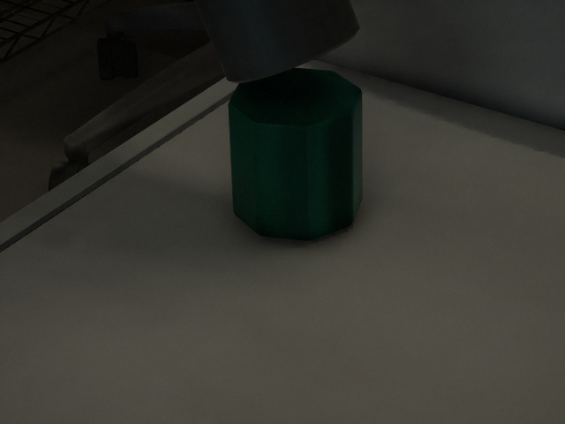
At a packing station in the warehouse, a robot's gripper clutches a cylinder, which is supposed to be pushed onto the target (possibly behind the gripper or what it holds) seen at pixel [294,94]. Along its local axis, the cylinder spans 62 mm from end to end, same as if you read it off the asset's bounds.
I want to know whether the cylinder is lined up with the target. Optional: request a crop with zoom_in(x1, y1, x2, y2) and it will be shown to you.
zoom_in(190, 0, 440, 250)
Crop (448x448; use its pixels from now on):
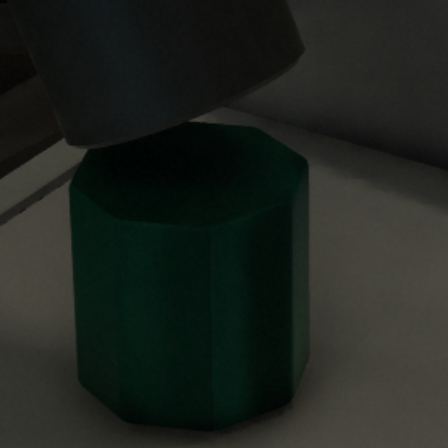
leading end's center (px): x=187, y=99
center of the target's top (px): x=188, y=169
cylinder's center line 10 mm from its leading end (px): x=165, y=44
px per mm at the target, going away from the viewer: 2.7
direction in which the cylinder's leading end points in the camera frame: [0.37, 0.90, 0.24]
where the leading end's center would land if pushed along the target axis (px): x=189, y=168
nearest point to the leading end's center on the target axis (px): x=186, y=100
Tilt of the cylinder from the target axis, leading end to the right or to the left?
right
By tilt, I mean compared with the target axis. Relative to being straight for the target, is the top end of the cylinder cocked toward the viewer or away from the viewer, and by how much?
Away from the viewer, 16°
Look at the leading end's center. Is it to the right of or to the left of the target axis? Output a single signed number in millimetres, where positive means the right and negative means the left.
+0.1
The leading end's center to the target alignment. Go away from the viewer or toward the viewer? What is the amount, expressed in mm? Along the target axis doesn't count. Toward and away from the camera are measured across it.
0.1 mm toward
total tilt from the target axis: 26°
